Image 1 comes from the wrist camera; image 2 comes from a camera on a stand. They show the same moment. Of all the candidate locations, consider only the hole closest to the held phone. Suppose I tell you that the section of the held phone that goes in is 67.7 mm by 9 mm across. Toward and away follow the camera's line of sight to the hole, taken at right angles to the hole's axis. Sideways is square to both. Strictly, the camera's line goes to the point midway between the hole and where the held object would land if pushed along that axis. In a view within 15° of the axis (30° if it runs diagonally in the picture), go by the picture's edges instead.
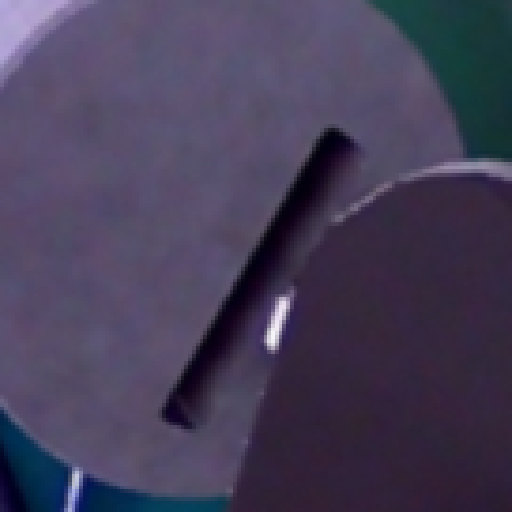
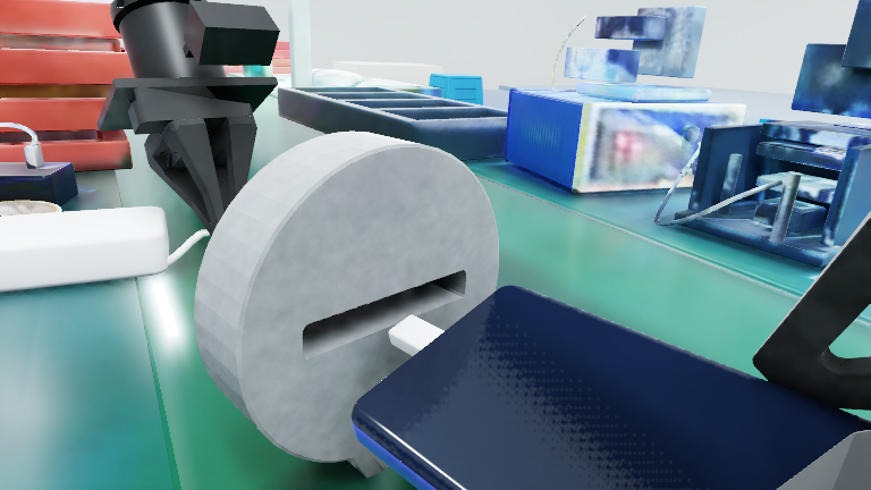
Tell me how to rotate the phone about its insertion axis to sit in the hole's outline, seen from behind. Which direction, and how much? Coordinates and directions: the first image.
Clockwise, 15 degrees
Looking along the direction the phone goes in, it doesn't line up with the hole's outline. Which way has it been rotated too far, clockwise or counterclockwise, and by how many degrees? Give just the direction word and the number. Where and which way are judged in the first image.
counterclockwise 15
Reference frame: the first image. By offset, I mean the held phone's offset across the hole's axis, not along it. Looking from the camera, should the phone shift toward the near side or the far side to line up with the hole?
Near side
